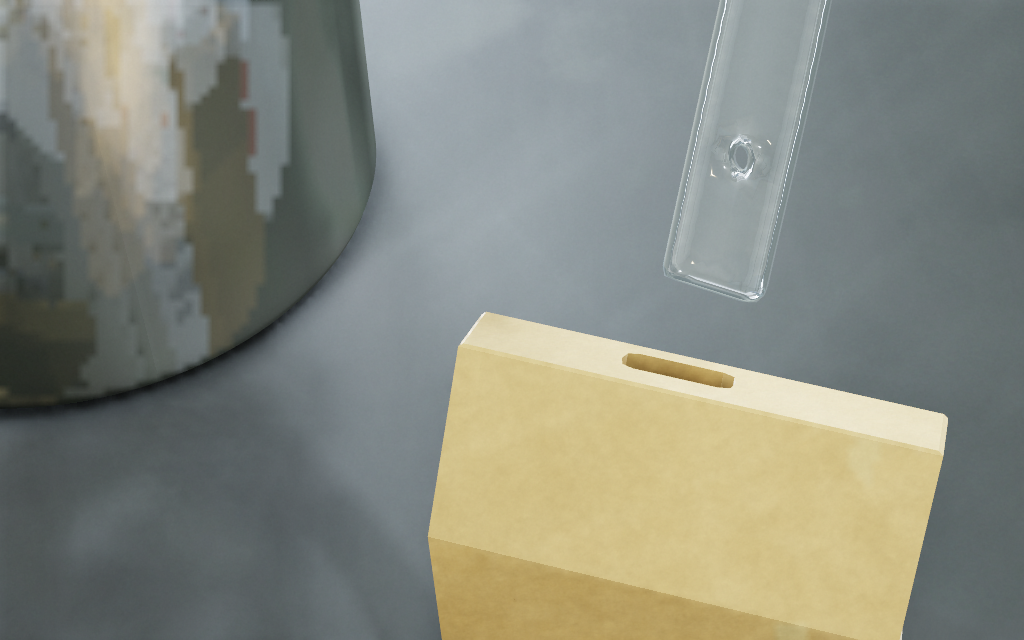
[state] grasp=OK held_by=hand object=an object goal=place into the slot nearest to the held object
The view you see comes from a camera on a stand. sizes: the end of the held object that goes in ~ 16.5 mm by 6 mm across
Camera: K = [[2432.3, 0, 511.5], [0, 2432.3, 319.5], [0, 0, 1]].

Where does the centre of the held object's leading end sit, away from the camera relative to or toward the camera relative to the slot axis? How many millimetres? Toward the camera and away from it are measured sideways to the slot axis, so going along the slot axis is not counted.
Away, 0.6 mm
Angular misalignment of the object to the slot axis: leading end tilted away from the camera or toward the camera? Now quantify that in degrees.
Toward, 5°
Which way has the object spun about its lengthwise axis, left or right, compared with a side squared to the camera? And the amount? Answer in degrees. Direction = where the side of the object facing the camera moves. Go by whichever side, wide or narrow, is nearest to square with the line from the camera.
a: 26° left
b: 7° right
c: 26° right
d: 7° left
a
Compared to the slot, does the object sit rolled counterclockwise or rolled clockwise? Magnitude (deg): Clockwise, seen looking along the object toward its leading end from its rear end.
Clockwise, 22°
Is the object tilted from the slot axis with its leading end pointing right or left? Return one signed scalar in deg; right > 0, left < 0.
0
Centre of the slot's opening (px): [678, 370]
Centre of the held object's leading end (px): [711, 290]
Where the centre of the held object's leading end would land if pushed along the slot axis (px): [695, 372]
